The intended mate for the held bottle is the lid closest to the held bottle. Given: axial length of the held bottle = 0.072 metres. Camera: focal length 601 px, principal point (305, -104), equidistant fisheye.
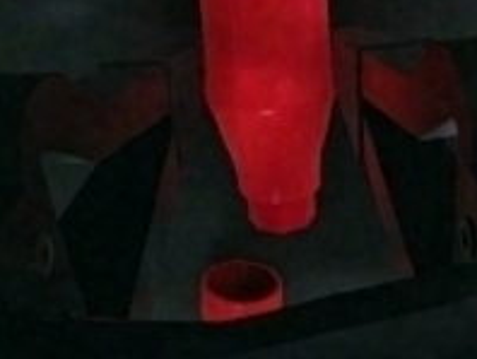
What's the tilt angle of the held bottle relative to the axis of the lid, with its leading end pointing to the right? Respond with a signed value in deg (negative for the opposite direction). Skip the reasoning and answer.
8
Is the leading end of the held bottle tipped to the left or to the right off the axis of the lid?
right
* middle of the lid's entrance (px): (242, 281)
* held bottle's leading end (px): (282, 216)
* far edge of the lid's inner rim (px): (243, 263)
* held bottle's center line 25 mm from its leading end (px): (274, 124)
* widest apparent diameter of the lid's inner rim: 68 px
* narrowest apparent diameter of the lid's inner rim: 38 px
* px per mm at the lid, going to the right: 4.0
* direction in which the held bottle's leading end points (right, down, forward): [0.07, 1.00, 0.01]
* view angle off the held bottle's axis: 59°
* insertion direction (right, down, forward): [-0.07, 1.00, -0.02]
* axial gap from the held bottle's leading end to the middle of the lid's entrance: 0.0206 m
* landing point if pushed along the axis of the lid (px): (277, 282)
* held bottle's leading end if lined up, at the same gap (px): (245, 215)
